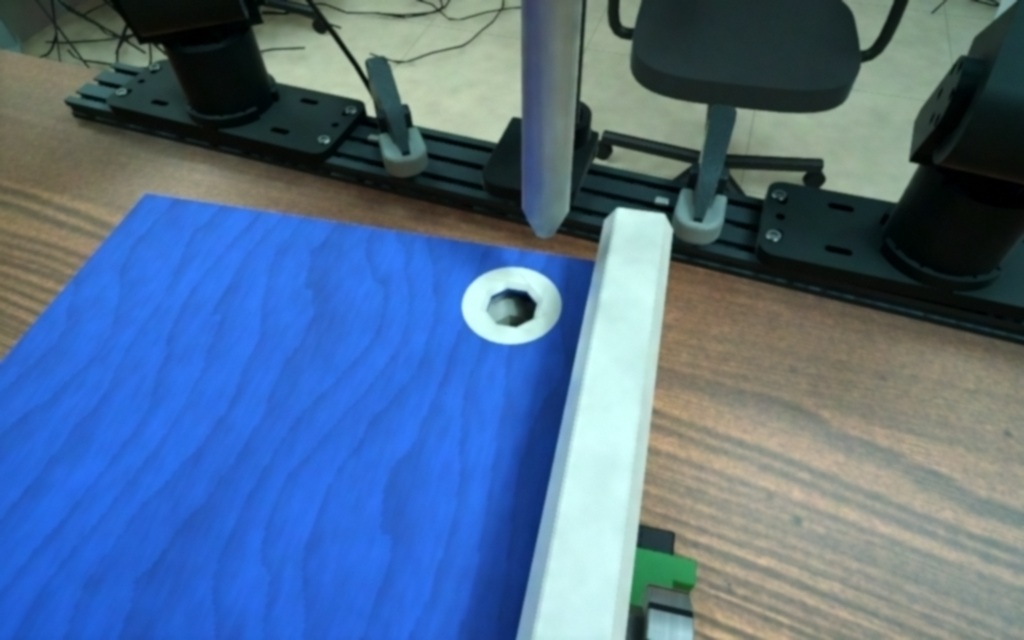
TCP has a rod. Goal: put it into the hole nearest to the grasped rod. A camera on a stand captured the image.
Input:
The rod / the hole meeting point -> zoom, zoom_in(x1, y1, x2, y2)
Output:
zoom_in(410, 50, 720, 360)
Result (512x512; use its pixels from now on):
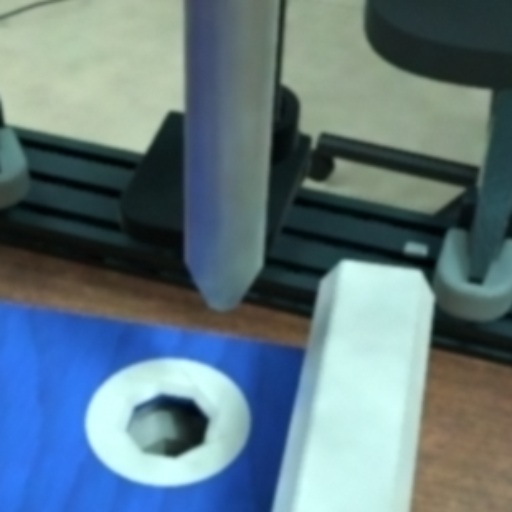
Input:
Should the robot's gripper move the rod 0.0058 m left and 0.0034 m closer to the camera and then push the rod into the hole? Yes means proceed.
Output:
No. Swing the rod's top 2.2° closer to the camera, pivoting on its bottom. Then make that move, and push it straight in.
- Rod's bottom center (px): [222, 301]
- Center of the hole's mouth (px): [168, 419]
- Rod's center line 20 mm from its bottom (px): [227, 129]
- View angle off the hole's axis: 39.6°
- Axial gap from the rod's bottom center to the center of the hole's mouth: 0.0145 m
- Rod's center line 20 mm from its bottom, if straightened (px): [226, 135]
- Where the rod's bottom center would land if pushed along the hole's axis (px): [220, 395]
